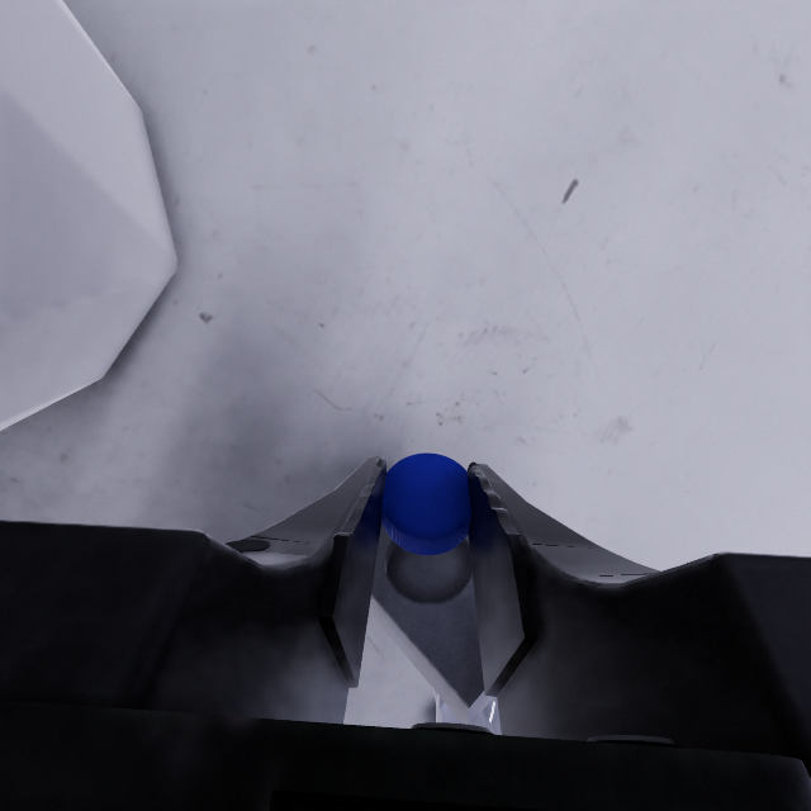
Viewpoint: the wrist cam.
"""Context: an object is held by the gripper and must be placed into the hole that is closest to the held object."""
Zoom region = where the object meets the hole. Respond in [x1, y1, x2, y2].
[320, 420, 540, 640]
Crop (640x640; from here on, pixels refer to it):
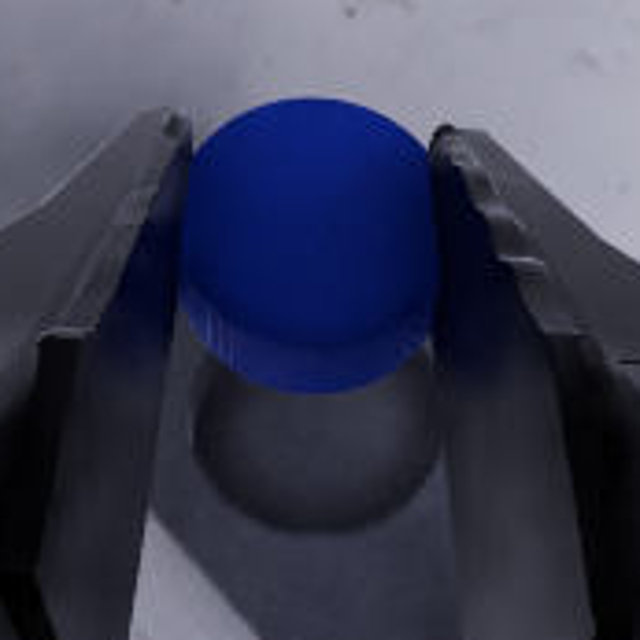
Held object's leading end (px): (310, 263)
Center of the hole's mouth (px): (315, 406)
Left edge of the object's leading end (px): (174, 267)
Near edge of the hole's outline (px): (324, 535)
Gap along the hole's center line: 30.6 mm
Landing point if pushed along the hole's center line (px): (320, 402)

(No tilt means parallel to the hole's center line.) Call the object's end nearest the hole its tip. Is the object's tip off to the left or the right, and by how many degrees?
The left, 4°

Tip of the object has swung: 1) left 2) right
1

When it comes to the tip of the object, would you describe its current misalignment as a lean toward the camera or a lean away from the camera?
Away
